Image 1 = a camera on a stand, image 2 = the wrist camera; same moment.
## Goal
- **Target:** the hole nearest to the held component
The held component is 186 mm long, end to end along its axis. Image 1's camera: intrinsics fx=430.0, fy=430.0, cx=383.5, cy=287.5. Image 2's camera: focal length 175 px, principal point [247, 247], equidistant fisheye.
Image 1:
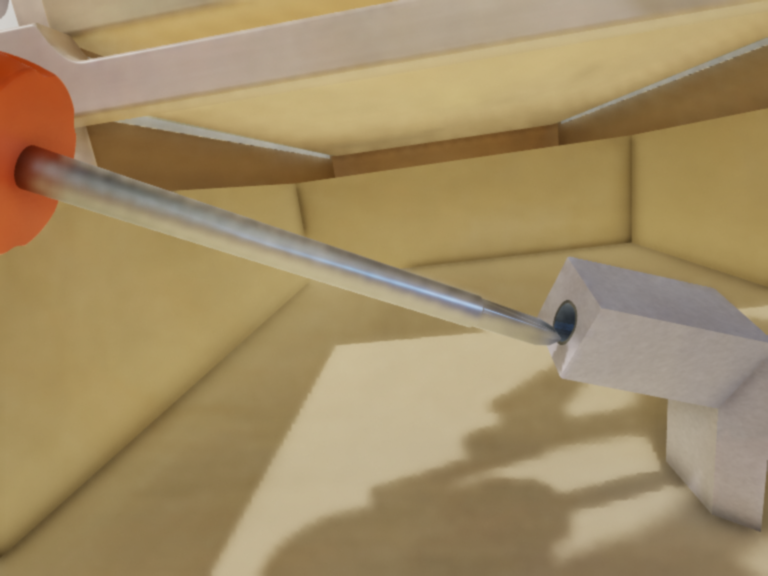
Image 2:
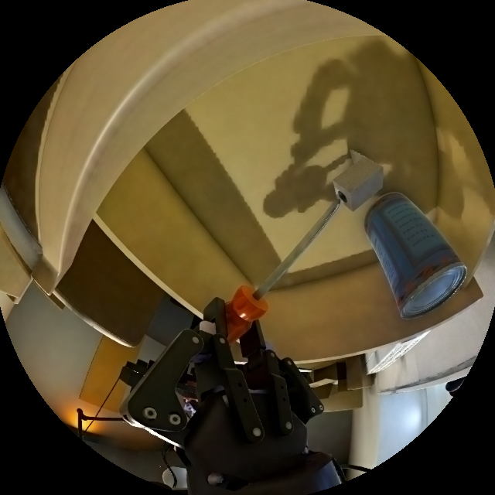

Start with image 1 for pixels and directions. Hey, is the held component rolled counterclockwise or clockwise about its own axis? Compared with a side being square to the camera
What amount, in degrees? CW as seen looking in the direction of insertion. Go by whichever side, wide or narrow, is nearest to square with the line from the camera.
clockwise, 27.6 deg
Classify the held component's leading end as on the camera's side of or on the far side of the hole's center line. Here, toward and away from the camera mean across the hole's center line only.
camera's side
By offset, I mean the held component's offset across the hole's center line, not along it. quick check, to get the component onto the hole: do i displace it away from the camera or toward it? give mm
away from the camera, 2 mm
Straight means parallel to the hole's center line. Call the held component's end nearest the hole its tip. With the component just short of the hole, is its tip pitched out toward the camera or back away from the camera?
Back away from the camera
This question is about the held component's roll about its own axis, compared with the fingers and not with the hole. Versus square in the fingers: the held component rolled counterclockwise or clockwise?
clockwise
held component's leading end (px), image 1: [559, 338]
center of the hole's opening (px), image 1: [564, 322]
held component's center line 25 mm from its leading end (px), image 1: [459, 306]
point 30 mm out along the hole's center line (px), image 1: [432, 295]
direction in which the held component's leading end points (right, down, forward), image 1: [0.91, 0.29, 0.29]
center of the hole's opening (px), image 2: [342, 196]
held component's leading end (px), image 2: [340, 199]
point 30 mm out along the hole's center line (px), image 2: [312, 219]
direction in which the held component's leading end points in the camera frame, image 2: [0.64, -0.75, -0.17]
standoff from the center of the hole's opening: 1 mm
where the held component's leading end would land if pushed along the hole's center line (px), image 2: [341, 198]
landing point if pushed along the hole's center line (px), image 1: [565, 339]
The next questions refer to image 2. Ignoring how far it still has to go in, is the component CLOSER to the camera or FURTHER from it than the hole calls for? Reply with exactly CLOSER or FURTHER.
FURTHER
